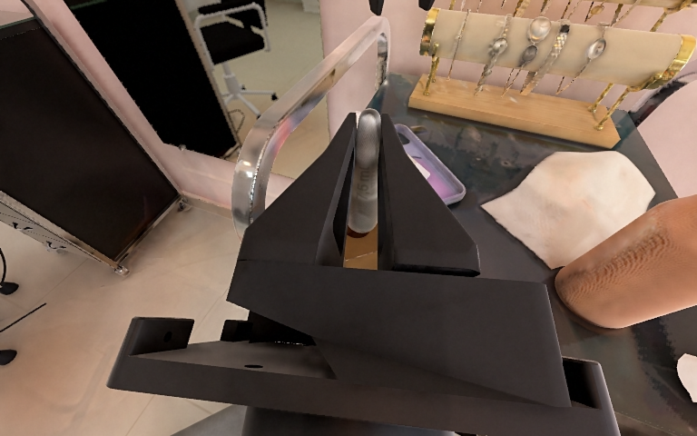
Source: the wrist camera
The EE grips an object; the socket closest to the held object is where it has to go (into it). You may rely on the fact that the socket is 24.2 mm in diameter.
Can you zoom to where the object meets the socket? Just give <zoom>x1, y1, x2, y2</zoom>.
<zoom>260, 90, 470, 300</zoom>
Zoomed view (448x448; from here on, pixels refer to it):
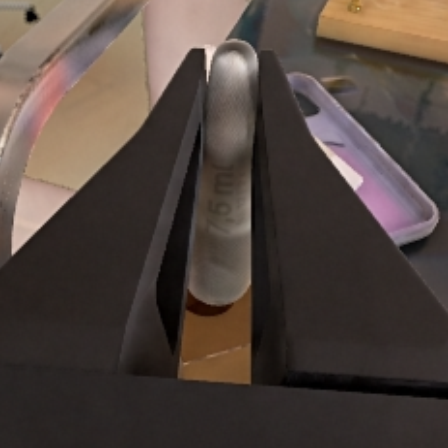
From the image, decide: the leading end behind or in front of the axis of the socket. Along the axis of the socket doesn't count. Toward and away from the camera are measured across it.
in front
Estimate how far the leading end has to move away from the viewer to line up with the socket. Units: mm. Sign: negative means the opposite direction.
15.5
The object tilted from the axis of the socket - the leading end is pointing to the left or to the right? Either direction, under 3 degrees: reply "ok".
ok
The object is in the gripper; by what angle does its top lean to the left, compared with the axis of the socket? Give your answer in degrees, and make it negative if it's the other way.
0
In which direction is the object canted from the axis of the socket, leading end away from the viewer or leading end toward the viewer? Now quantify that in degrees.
away, 7 degrees
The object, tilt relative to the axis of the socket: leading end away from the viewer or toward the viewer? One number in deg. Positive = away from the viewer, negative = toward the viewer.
7
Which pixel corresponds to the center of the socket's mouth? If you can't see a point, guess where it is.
[207, 290]
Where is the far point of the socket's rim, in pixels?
[208, 266]
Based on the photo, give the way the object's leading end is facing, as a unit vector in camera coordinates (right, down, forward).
[0.01, 0.50, 0.86]
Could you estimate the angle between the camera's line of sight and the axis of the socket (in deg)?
36 degrees
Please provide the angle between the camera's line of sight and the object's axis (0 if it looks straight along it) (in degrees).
30 degrees
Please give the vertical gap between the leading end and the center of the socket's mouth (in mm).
28.4 mm
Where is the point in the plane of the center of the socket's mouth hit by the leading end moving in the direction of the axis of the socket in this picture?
[214, 324]
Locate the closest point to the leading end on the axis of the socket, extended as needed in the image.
[208, 243]
